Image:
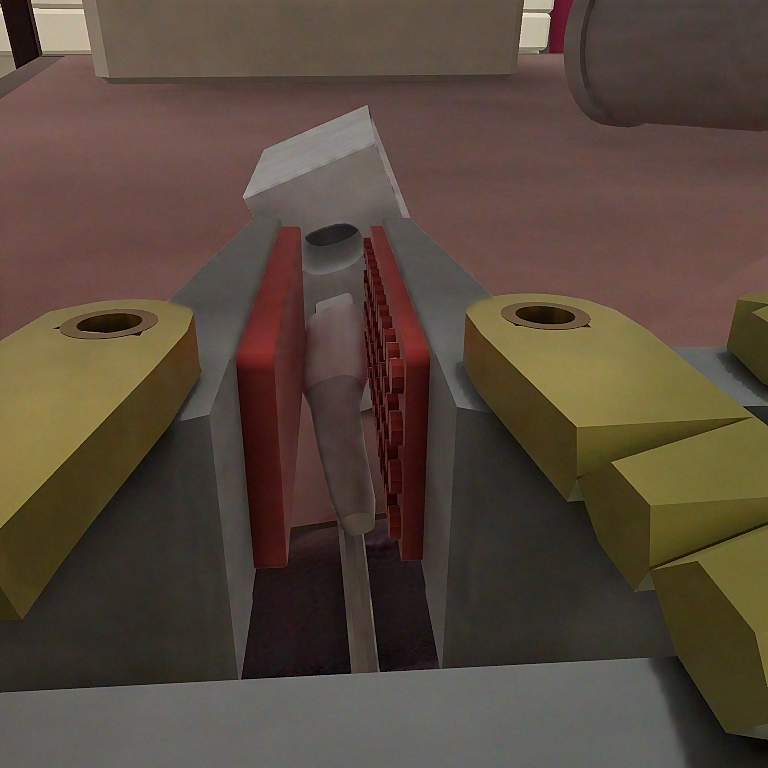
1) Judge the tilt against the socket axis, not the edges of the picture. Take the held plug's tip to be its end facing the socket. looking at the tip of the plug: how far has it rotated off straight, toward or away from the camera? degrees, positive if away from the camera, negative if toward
-5°

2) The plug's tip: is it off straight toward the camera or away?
Toward, by 5°.

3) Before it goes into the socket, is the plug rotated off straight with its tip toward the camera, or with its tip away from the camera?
It's rotated with its tip toward the camera.

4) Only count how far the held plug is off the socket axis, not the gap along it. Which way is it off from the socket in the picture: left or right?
Right

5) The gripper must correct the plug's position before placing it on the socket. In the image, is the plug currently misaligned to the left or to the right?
To the right

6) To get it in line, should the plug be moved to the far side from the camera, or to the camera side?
To the camera side, 5.5 mm.

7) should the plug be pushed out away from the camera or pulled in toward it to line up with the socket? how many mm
pulled in toward the camera, 5.5 mm

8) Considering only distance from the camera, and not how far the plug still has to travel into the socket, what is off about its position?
It is too far from the camera

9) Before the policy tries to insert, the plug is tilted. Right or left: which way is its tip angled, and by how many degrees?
Left, 2 degrees
